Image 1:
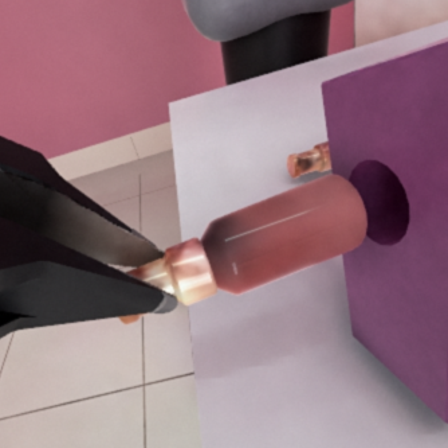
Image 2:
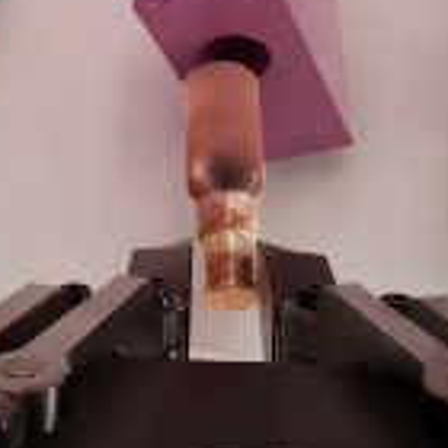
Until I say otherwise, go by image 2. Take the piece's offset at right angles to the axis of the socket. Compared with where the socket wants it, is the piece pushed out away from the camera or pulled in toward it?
Pushed out
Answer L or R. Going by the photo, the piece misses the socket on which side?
L
